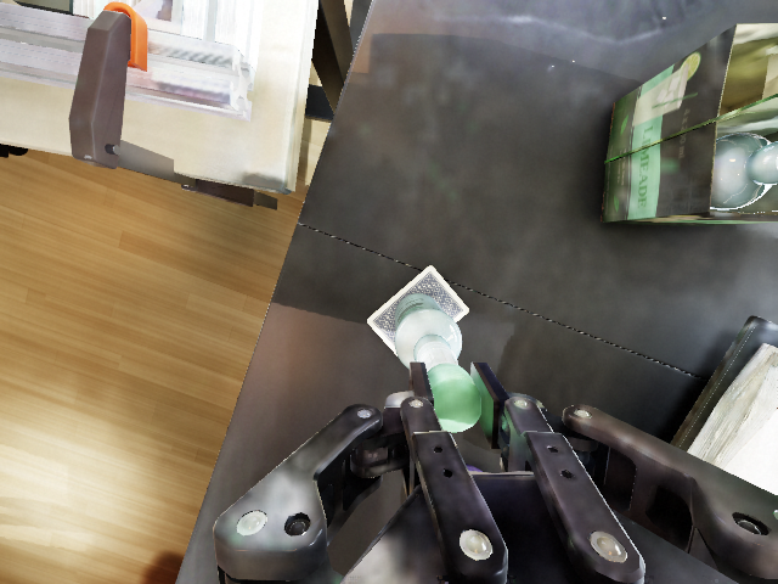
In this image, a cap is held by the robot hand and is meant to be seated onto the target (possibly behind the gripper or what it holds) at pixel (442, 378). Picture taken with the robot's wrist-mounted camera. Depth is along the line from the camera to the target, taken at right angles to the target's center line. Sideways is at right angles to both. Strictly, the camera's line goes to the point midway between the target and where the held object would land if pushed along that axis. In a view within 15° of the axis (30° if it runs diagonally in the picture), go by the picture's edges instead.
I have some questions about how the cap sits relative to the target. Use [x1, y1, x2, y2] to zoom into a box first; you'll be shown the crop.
[360, 320, 490, 450]
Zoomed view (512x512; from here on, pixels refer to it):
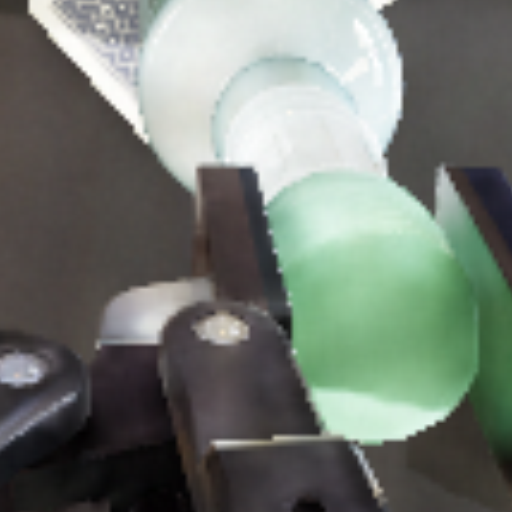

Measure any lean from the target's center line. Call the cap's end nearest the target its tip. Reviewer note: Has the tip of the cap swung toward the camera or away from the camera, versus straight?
The tip has swung 3° away from the camera.

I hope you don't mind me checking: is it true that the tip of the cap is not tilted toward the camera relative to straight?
Yes

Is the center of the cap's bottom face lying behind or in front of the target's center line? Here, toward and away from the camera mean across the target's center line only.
in front

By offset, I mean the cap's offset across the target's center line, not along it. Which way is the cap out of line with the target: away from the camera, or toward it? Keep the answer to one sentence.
It is out of line toward the camera.

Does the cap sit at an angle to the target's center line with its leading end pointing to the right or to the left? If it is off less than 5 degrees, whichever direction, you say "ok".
ok
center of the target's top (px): [325, 231]
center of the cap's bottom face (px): [339, 262]
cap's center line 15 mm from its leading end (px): [362, 311]
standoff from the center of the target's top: 14.3 mm
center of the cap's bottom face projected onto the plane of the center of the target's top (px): [322, 217]
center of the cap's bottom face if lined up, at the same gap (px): [343, 276]
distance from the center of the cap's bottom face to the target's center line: 2.0 mm
